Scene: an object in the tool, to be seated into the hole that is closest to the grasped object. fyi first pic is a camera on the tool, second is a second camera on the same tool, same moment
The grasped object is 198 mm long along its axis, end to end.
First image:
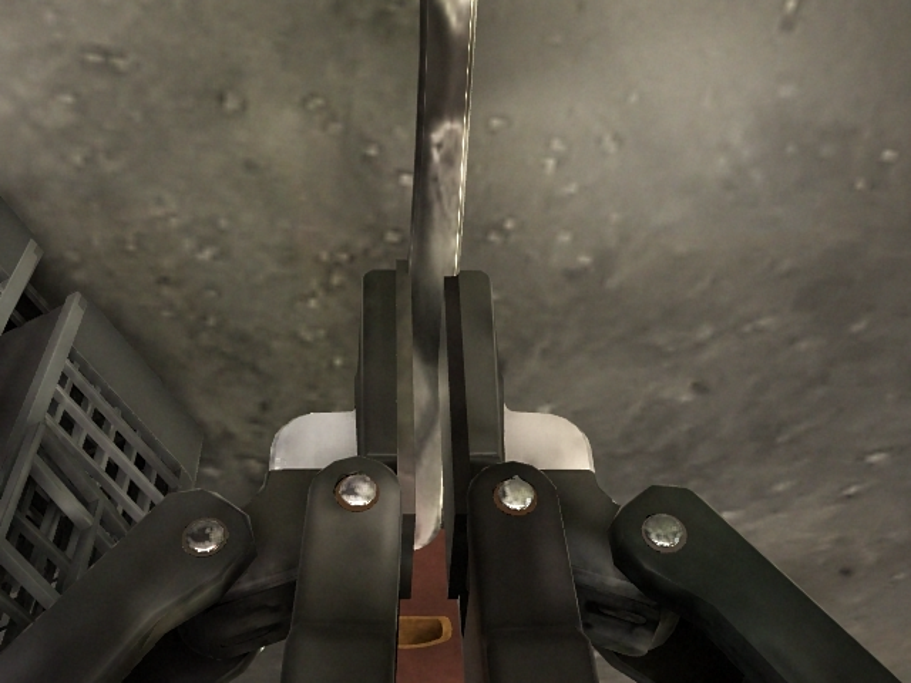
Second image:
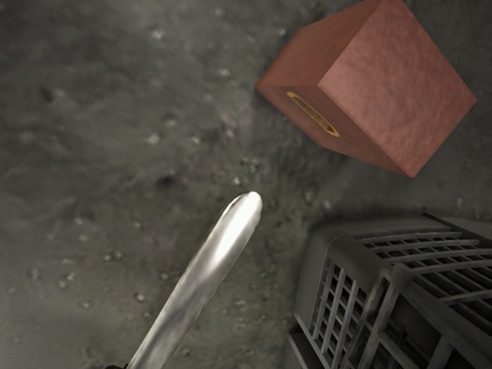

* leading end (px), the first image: [411, 546]
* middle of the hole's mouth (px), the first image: [405, 632]
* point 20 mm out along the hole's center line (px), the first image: [408, 571]
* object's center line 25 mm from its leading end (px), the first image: [415, 478]
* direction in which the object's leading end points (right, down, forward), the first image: [-0.06, 0.67, 0.74]
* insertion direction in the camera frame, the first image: [-0.06, 0.81, 0.58]
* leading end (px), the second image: [256, 193]
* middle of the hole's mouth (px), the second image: [315, 115]
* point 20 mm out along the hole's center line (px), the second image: [274, 167]
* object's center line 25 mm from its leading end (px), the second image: [211, 263]
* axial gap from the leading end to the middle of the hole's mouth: 29.7 mm
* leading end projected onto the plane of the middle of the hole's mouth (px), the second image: [317, 115]
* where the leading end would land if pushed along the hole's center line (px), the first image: [405, 637]
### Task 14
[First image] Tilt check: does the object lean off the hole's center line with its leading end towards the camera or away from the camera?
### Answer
away
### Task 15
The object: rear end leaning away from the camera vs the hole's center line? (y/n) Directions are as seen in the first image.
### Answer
no
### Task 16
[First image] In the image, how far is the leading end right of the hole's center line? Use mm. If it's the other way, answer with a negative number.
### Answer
+0.2
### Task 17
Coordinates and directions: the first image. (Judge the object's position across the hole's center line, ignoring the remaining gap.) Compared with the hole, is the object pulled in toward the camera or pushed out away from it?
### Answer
Pulled in
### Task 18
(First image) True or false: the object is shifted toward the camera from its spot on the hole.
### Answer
True
